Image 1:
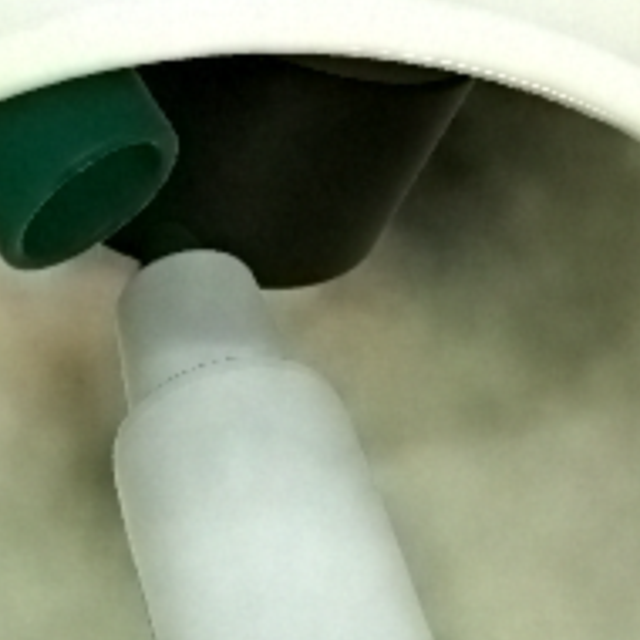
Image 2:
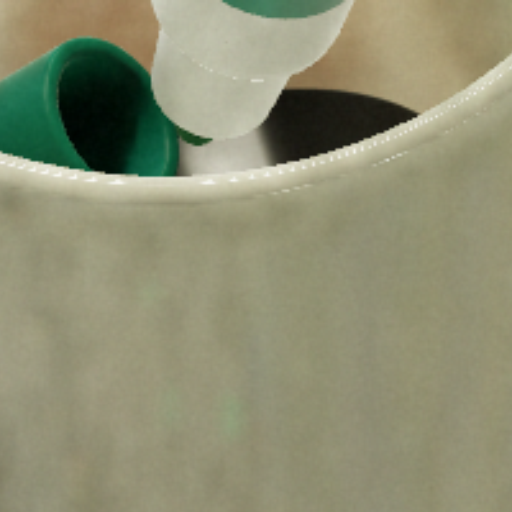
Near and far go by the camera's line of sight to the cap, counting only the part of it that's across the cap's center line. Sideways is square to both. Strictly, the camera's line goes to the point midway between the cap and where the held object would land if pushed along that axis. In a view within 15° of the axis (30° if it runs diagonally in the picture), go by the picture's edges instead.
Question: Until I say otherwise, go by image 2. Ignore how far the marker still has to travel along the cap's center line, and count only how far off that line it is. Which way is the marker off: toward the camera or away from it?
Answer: Away from the camera, 4 mm.
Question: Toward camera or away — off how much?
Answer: 4 mm away from the camera.
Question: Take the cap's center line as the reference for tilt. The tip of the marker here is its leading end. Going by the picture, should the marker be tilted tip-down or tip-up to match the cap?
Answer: tip-up
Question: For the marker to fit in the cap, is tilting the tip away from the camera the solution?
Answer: No
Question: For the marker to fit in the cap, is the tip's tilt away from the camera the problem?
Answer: Yes
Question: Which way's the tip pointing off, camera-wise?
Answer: Away from the camera.
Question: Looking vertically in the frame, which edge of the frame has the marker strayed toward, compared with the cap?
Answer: The bottom edge
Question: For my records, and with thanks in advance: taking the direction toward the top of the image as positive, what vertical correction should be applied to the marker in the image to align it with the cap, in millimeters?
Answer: +5 mm
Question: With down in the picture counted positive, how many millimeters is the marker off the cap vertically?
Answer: 5 mm
